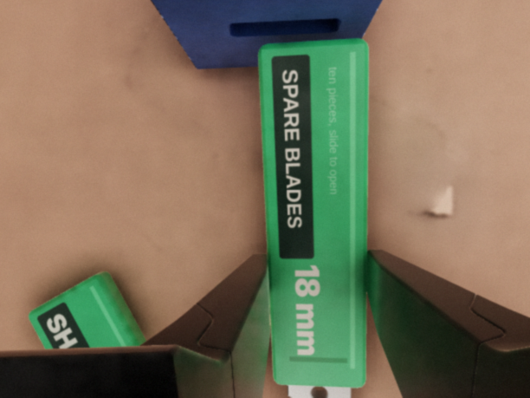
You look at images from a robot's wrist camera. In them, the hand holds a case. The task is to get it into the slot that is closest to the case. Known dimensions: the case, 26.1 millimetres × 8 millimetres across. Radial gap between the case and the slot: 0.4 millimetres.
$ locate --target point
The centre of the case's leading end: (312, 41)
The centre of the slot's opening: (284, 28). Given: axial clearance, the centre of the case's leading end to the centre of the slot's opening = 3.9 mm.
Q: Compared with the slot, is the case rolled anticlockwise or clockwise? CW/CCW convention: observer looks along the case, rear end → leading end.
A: anticlockwise
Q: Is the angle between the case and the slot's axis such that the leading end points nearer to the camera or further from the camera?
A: nearer
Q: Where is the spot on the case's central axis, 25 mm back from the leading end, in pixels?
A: (314, 146)
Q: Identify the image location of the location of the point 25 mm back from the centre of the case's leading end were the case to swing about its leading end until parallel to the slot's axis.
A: (316, 146)
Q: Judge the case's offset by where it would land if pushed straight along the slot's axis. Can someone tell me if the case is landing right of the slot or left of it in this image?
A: It's landing right of it.
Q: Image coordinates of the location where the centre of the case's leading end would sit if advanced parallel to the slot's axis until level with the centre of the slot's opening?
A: (311, 25)
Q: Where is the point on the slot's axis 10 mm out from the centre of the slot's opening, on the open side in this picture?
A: (285, 69)
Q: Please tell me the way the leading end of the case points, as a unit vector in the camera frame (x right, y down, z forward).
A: [-0.04, -0.97, -0.22]
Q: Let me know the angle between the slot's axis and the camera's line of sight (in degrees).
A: 69
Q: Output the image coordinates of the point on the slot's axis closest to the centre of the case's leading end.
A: (284, 44)
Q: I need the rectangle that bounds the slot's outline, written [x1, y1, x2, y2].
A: [226, 18, 342, 37]
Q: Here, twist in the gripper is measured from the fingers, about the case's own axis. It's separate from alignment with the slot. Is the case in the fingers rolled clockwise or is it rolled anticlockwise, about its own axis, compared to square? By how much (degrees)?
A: 6 degrees anticlockwise
